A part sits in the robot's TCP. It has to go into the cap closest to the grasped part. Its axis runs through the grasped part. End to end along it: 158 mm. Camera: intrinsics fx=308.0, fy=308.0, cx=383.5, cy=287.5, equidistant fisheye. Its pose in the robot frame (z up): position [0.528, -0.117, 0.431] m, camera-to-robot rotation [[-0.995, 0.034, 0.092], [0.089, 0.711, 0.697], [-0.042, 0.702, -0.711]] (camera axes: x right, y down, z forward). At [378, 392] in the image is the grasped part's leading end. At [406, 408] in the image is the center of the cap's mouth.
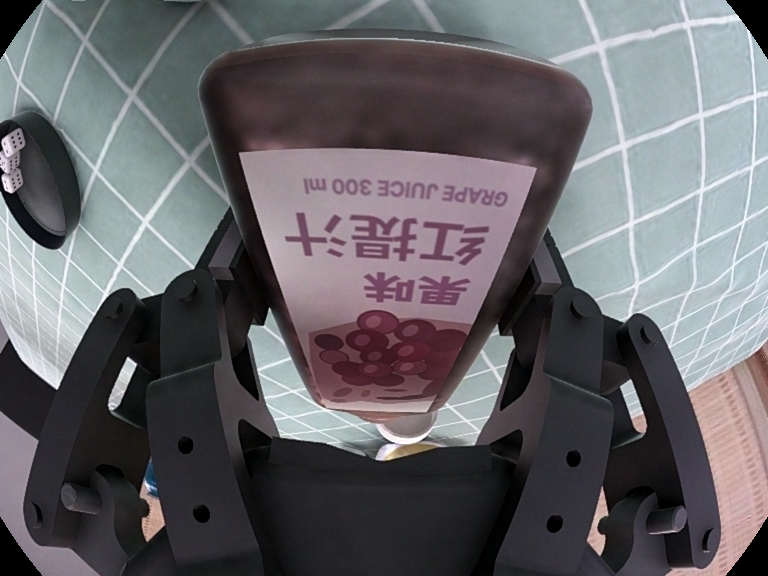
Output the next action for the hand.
Swing the part's back end 6 deg away from the viewer, pivoting on its leading end. Shift the part 0.0179 m to the right and 0.0053 m away from the viewer. Then slide it straight in.

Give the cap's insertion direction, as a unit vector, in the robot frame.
[0.14, 0.99, 0.00]

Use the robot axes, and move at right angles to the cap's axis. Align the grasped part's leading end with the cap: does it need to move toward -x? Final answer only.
yes

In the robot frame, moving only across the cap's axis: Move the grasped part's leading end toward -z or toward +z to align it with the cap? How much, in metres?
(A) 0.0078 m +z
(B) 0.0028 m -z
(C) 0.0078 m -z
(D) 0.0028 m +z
B

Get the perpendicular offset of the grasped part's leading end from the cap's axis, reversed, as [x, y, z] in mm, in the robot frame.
[-18.3, 2.6, -2.8]
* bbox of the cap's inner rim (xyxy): [377, 383, 434, 435]
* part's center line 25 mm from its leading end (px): [379, 375]
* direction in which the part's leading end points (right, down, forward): [-0.03, 0.63, 0.78]
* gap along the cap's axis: 0.0263 m
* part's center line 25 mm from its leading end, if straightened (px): [379, 370]
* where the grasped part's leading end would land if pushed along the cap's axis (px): [376, 410]
